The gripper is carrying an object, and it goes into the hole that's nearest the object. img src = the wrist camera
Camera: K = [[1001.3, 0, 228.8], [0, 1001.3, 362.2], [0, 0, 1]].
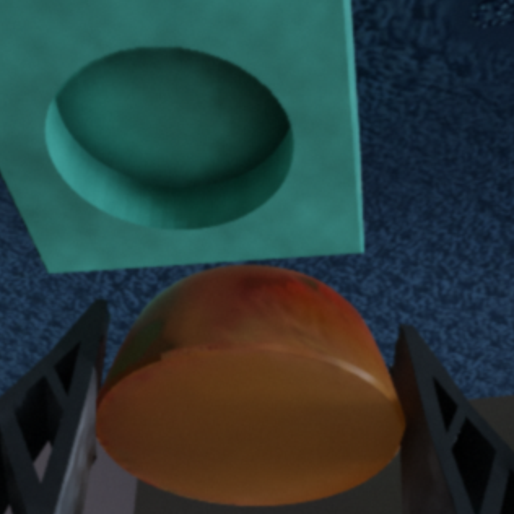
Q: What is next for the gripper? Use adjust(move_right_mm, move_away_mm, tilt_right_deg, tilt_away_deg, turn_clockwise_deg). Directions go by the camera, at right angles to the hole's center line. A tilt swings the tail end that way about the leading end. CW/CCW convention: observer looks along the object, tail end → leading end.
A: adjust(-13.8, -0.9, 0, 1, 0)
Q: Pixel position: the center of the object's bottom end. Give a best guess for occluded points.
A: (251, 332)
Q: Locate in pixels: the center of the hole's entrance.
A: (169, 147)
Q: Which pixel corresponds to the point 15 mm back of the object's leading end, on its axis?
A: (248, 426)
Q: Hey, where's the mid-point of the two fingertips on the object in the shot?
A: (249, 349)
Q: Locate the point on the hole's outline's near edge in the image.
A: (171, 46)
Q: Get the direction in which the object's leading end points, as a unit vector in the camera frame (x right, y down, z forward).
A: [0.04, -0.82, 0.57]
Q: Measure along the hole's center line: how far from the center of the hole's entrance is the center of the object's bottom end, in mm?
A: 33 mm
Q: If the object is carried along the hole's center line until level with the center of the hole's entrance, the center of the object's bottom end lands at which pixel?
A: (257, 158)
